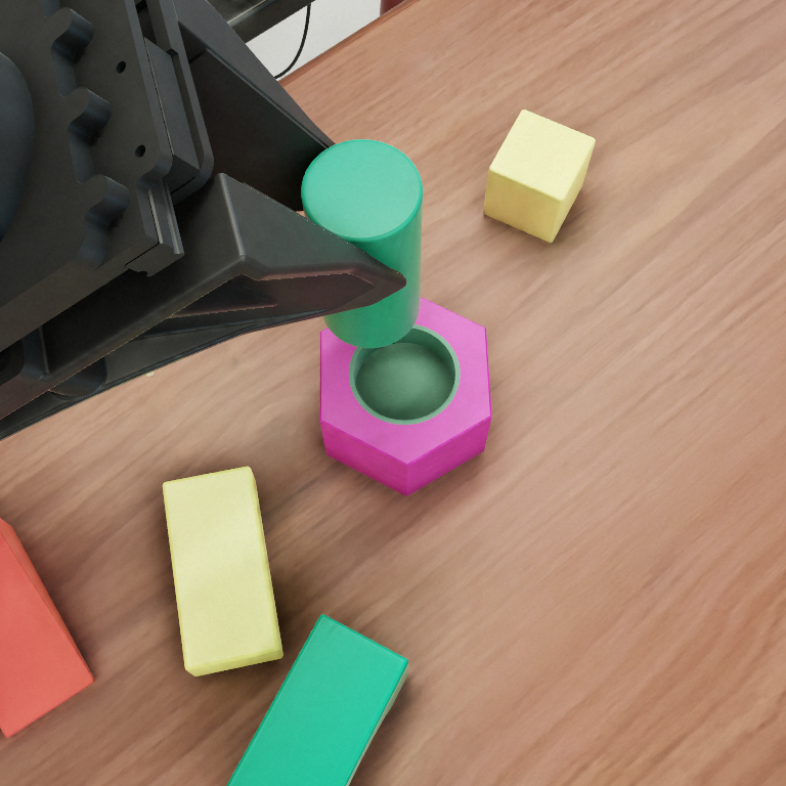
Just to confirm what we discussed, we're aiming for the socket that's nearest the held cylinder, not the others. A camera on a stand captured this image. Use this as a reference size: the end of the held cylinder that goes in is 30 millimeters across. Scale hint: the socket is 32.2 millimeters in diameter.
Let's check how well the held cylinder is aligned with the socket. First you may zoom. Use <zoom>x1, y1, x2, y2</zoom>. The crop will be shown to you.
<zoom>130, 180, 550, 600</zoom>
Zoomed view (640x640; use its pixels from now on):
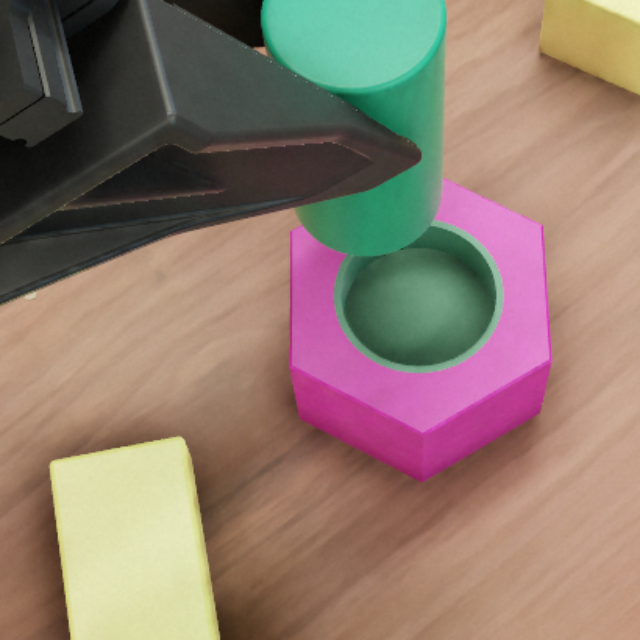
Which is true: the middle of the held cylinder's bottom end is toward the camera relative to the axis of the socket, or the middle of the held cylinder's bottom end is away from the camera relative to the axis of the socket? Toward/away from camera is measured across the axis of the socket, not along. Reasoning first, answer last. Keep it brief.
Lower end at (366, 189), socket at (418, 294)
Gap along the axis ≈ 23.5 mm
Pushed straight in, it lands at (369, 241)
Its miss has a component of 53.4 px away from the camera
Scale that way ≈ 4.35 px/mm
Offset = 53.4 / 4.35 = 12.3 mm
Answer: away
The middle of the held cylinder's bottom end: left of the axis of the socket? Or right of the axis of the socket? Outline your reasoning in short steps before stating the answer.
Lower end at (366, 189), socket at (418, 294)
Gap along the axis ≈ 23.5 mm
Pushed straight in, it lands at (369, 241)
Its miss has a component of 47.5 px left
Scale that way ≈ 4.79 px/mm
Offset = 47.5 / 4.79 = 9.9 mm
Answer: left
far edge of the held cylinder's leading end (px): (365, 123)
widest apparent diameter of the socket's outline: 155 px
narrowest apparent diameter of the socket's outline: 140 px
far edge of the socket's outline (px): (416, 224)
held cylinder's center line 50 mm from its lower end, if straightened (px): (358, 50)
